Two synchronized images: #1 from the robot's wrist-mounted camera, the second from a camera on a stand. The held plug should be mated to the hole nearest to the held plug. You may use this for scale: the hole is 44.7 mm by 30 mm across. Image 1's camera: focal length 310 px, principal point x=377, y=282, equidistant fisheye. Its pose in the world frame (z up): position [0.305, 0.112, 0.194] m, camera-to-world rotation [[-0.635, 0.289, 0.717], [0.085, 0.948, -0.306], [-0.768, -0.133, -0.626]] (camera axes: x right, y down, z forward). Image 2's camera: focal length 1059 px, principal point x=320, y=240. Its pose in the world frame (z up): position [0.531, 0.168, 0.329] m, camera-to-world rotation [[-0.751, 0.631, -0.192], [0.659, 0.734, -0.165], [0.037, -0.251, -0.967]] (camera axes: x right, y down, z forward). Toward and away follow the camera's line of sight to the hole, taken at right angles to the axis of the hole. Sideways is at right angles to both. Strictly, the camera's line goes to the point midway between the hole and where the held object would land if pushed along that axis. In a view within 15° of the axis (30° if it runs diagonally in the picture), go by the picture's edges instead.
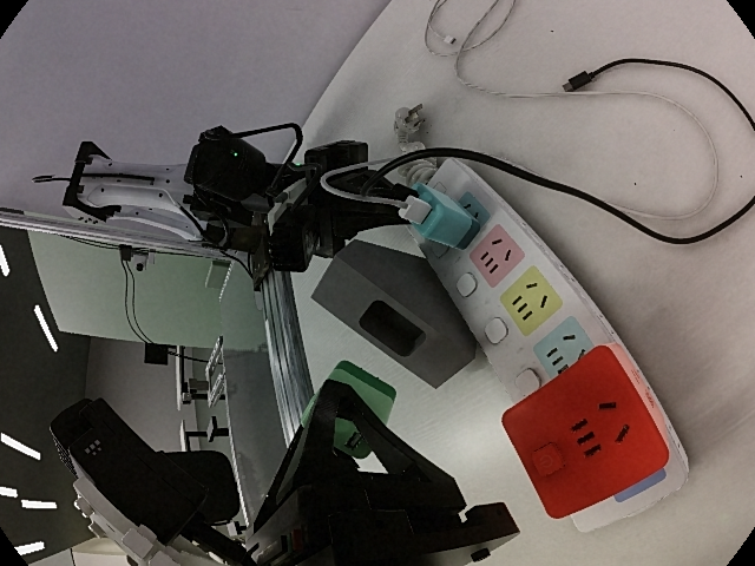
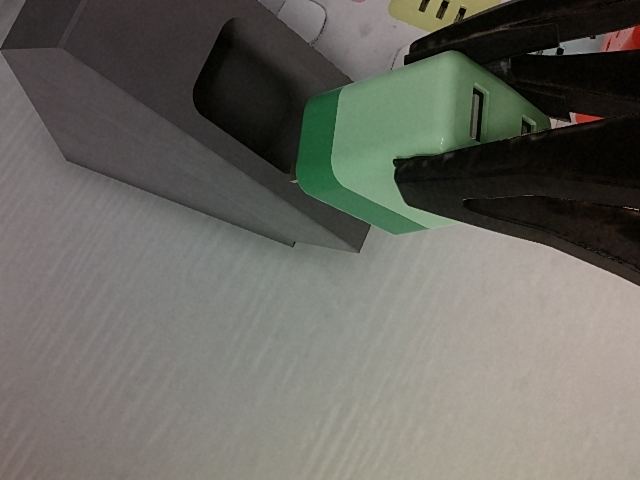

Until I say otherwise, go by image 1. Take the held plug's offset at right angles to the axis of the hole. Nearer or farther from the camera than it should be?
farther
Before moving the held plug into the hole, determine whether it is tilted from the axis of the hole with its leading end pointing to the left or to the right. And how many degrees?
0°
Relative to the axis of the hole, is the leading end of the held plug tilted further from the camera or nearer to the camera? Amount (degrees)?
15° further
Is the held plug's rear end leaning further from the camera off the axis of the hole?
no
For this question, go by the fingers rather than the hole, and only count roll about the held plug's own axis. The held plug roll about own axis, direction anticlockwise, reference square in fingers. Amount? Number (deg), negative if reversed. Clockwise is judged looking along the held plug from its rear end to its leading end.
2
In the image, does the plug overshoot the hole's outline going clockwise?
No.
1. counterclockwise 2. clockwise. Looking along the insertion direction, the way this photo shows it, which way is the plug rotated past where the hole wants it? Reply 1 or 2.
1
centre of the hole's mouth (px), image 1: x=391, y=329
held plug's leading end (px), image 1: x=368, y=375
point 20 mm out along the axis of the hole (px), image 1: x=382, y=347
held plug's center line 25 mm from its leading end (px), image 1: x=358, y=395
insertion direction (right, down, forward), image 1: [0.32, -0.43, 0.84]
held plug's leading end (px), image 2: x=309, y=180
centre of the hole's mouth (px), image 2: x=265, y=97
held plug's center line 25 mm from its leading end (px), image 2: x=380, y=161
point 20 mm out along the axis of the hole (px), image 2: x=310, y=99
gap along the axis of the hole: 0.028 m
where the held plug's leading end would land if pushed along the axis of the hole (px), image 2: x=245, y=172
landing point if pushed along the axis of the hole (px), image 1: x=381, y=350
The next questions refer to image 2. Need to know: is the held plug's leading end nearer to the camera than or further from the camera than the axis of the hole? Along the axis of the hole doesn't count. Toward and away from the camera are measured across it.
nearer
